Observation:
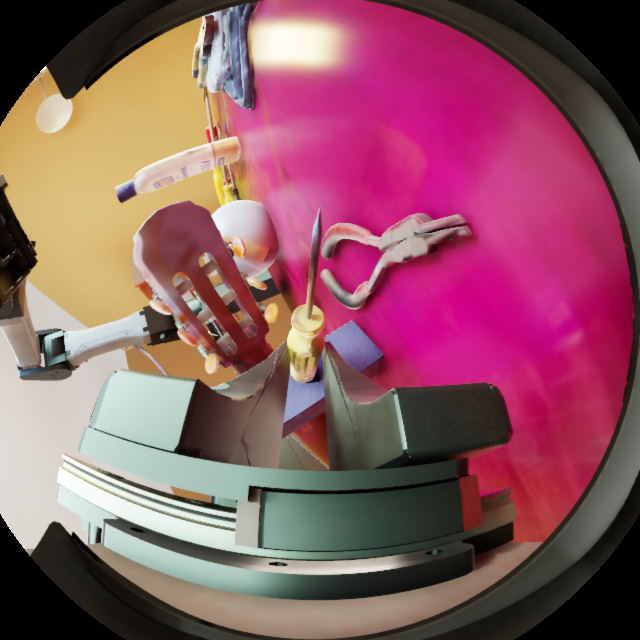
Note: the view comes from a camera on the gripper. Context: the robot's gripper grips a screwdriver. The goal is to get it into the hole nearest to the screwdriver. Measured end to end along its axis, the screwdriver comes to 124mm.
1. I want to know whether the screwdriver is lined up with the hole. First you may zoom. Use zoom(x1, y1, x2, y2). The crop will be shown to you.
zoom(260, 320, 360, 420)
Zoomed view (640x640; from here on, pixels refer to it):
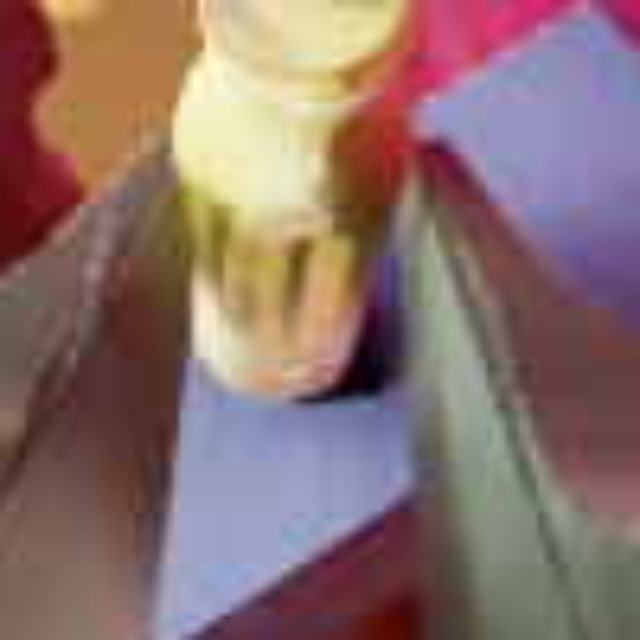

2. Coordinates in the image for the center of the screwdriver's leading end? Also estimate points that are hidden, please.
(276, 328)

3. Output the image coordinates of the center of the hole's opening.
(328, 316)

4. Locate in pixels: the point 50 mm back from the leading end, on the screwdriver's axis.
(298, 96)

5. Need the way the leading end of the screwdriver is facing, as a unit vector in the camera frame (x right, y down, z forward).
[-0.09, 0.54, 0.83]

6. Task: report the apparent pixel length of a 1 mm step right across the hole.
9.3

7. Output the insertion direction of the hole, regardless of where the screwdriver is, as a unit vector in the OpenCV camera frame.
[-0.01, 0.58, 0.82]

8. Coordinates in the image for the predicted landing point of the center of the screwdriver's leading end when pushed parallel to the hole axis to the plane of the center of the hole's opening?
(277, 335)

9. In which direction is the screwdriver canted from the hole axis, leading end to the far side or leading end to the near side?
Far side

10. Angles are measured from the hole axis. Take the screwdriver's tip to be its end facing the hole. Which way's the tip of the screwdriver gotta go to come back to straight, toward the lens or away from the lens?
Toward

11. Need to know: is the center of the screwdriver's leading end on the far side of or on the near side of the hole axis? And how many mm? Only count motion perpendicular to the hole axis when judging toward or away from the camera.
Near side, 1.6 mm

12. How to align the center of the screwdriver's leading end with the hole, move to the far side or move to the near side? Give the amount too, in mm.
Far side, 1.6 mm

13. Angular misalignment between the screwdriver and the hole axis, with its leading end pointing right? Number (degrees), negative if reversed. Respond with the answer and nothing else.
-5

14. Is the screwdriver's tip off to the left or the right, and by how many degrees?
The left, 5°
